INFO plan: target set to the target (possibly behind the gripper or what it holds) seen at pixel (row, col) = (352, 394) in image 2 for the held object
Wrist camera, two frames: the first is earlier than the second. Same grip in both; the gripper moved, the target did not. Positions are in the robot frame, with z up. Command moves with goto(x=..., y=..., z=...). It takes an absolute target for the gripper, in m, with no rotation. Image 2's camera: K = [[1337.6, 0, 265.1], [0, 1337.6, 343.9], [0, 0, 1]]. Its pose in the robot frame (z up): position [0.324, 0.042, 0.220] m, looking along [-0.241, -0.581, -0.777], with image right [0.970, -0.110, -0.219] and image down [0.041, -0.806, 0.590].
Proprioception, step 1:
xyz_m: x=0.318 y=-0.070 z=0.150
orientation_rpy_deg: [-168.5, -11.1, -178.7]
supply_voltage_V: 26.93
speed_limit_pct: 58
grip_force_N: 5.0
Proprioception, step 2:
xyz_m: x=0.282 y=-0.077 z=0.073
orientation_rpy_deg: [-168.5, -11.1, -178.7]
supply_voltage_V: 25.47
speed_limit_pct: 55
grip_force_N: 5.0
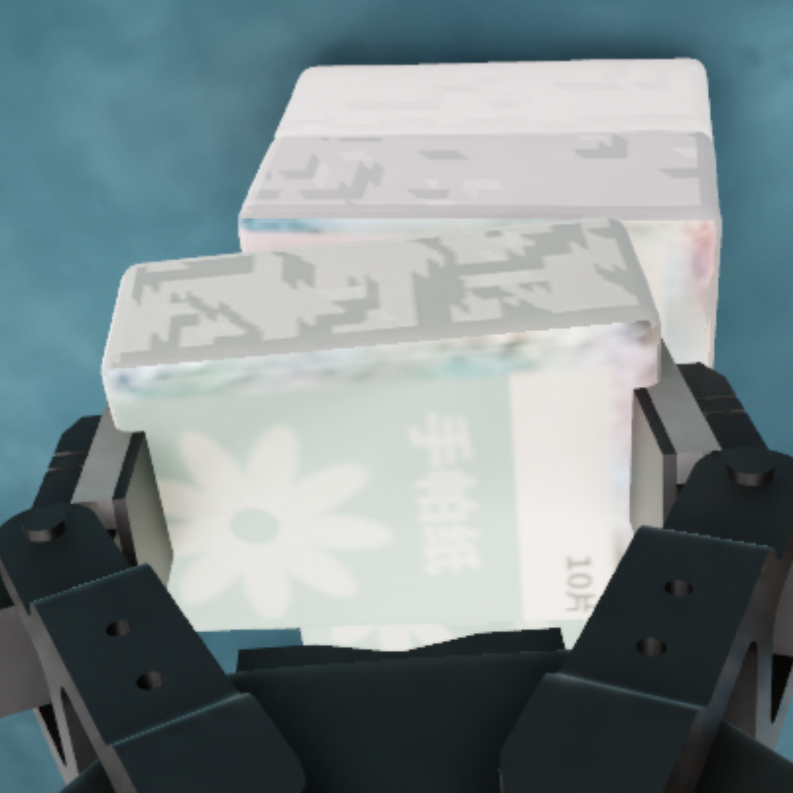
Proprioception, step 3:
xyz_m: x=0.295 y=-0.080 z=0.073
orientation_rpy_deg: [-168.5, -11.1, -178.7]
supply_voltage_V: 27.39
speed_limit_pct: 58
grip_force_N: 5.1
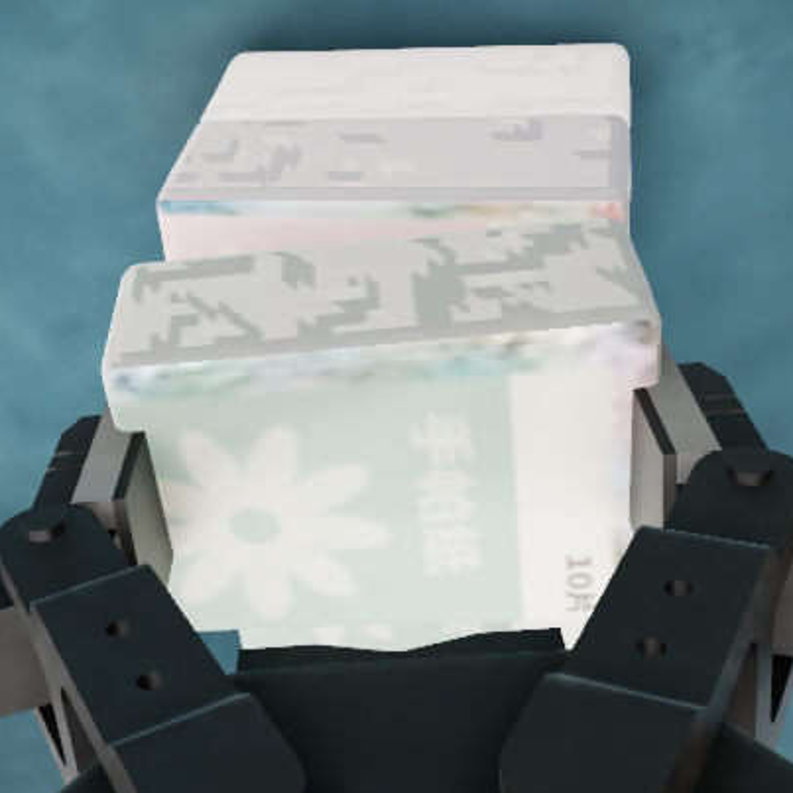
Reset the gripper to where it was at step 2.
goto(x=0.282, y=-0.077, z=0.073)
